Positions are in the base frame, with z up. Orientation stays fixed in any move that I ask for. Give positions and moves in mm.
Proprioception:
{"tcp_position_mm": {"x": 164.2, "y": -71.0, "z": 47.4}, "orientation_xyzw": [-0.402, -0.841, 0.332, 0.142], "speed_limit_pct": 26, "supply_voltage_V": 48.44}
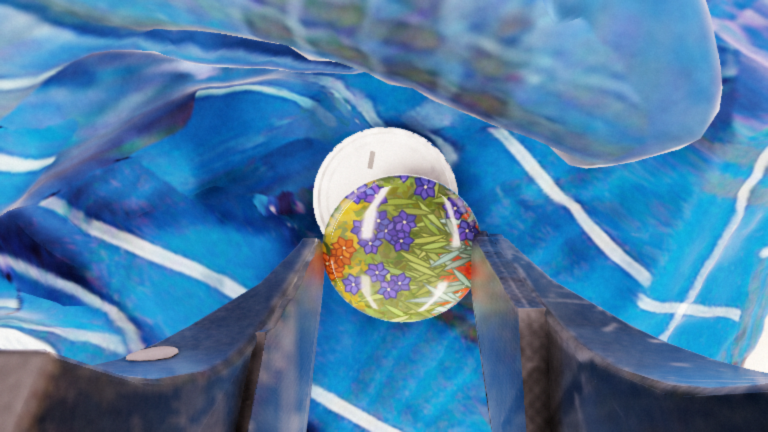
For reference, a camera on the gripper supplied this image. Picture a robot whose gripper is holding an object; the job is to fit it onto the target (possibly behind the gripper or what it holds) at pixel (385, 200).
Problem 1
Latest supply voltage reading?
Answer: 48.44 V
